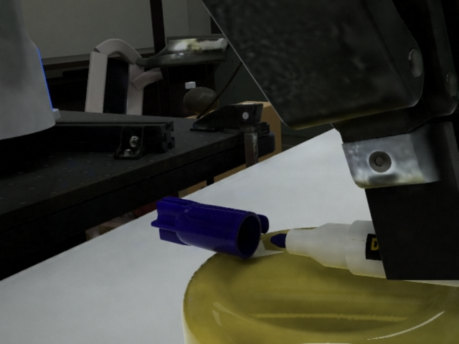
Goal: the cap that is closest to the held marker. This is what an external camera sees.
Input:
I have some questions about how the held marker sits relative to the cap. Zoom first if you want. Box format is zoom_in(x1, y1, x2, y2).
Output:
zoom_in(180, 160, 340, 320)
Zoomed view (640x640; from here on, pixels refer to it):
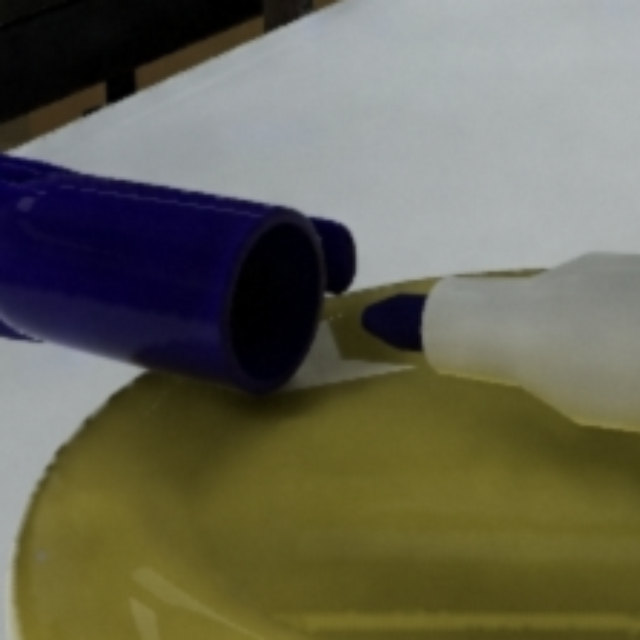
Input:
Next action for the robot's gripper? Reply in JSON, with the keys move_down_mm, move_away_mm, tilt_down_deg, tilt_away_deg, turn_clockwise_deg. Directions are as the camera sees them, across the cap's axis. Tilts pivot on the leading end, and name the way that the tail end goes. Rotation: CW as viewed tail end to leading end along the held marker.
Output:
{"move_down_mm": 0.2, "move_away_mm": 5.9, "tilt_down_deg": 6, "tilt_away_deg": 3, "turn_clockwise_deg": 0}
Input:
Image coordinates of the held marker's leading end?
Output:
(362, 317)
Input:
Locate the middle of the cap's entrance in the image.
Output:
(276, 302)
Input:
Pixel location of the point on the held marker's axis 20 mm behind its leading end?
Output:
(597, 338)
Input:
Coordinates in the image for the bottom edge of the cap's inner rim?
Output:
(259, 381)
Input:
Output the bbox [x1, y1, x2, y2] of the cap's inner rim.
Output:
[230, 222, 319, 381]
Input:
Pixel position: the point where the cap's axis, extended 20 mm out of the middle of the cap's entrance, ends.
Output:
(492, 347)
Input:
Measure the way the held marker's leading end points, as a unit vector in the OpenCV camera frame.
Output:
[-0.79, 0.00, 0.61]
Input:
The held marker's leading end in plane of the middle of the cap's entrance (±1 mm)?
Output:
No
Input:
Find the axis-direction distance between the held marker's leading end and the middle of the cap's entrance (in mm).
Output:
12 mm
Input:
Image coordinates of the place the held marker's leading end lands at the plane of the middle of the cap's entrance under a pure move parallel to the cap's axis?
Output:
(238, 291)
